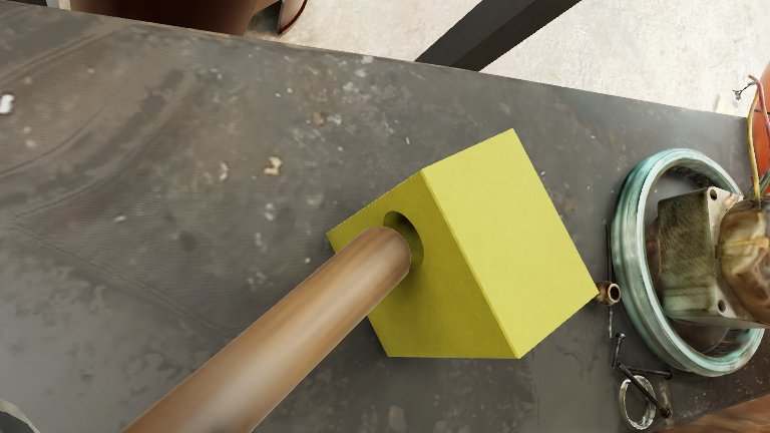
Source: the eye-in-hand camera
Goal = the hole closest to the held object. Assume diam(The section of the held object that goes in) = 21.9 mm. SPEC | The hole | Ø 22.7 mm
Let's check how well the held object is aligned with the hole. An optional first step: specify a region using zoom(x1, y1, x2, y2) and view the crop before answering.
zoom(220, 120, 520, 420)
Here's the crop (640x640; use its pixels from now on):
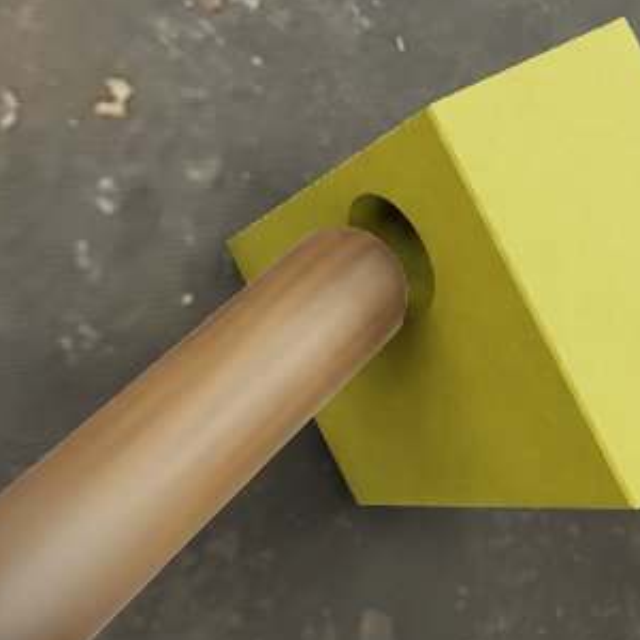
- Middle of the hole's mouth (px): (389, 255)
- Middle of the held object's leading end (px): (366, 269)
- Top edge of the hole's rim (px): (357, 196)
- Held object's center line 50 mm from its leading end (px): (159, 459)
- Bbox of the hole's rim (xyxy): [347, 193, 434, 316]
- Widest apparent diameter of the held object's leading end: 108 px
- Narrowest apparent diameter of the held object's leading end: 69 px
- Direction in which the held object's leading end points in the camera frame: [0.58, -0.48, 0.66]
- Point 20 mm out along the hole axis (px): (293, 306)
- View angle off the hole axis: 60°
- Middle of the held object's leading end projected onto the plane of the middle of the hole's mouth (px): (381, 261)

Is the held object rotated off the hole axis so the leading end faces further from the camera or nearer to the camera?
Further

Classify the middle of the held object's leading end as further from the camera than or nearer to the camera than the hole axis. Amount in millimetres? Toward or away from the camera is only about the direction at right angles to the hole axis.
Further, 3.3 mm

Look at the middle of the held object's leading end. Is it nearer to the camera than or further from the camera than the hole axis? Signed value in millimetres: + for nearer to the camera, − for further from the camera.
-3.3

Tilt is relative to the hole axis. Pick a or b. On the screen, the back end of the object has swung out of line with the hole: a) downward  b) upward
a

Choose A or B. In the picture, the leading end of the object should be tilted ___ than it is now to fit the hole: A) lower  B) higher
A
